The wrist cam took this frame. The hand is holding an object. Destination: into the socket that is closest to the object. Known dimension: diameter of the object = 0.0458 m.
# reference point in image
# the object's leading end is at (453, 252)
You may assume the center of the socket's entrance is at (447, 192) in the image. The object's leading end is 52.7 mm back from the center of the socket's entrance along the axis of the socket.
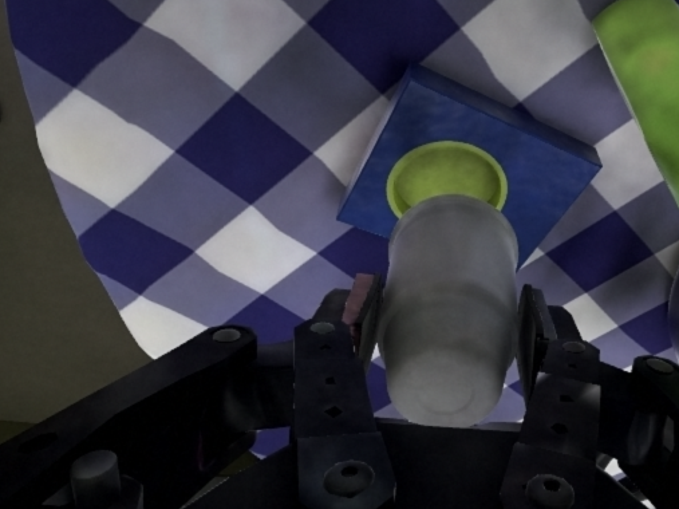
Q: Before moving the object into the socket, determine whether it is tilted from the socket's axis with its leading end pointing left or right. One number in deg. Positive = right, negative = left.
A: 3

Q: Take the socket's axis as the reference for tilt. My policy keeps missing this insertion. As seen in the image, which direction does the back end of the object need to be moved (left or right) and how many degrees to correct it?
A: Right, 3 degrees

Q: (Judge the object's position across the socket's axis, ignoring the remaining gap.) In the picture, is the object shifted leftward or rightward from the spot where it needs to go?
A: It's shifted rightward.

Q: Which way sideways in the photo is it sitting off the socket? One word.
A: right

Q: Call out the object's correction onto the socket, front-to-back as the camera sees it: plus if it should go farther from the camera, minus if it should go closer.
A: +13 mm

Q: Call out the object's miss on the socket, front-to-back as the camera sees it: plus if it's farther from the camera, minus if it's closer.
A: -13 mm

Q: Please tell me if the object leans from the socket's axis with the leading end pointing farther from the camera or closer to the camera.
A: Farther

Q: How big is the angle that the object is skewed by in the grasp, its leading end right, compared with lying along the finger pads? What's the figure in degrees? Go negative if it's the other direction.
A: 0

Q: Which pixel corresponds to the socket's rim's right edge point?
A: (501, 190)

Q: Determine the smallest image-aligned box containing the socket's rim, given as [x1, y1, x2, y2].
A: [393, 146, 501, 232]

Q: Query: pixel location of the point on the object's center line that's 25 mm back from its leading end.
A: (451, 291)

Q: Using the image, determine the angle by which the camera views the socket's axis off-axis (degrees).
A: 38

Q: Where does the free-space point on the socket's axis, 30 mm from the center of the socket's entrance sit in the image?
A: (448, 237)

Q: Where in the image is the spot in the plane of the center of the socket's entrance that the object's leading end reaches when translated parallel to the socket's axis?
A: (450, 167)

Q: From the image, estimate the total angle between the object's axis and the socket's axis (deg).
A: 15
